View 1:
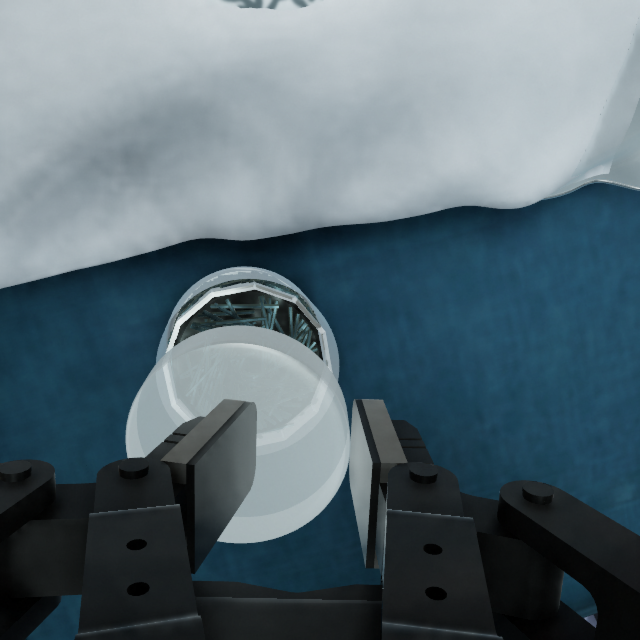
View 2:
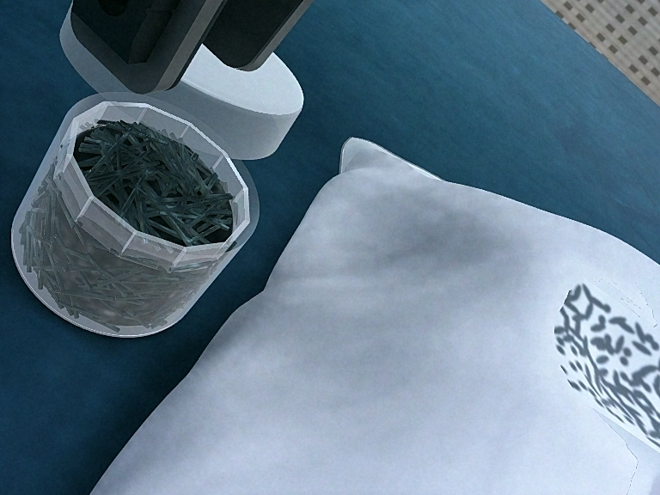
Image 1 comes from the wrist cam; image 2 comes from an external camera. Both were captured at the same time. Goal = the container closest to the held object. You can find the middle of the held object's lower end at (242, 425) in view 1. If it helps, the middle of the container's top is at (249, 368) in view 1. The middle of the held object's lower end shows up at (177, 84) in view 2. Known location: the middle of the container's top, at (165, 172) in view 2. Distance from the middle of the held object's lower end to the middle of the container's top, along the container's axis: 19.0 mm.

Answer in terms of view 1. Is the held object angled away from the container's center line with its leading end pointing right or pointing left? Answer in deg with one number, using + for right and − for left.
+8.1
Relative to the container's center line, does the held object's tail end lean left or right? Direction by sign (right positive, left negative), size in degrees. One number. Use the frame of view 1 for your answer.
-8.1
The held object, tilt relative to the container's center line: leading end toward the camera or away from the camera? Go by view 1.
toward
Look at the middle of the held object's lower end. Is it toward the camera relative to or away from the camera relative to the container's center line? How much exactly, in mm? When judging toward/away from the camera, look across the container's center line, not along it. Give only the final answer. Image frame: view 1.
away, 9.8 mm
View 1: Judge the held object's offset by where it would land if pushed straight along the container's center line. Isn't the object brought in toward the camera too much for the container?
No
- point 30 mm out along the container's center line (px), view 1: (254, 400)
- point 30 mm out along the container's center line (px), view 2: (225, 82)
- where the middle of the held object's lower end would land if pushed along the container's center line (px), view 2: (143, 140)
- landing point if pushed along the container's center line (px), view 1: (240, 403)
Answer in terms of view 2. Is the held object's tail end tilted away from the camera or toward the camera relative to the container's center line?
away
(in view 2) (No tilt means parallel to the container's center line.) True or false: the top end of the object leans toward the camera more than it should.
False
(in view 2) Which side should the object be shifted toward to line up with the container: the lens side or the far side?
the lens side
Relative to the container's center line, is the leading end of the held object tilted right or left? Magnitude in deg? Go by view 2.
right, 3.6°
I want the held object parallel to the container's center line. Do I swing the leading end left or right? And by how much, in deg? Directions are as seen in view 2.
left, 3.6°
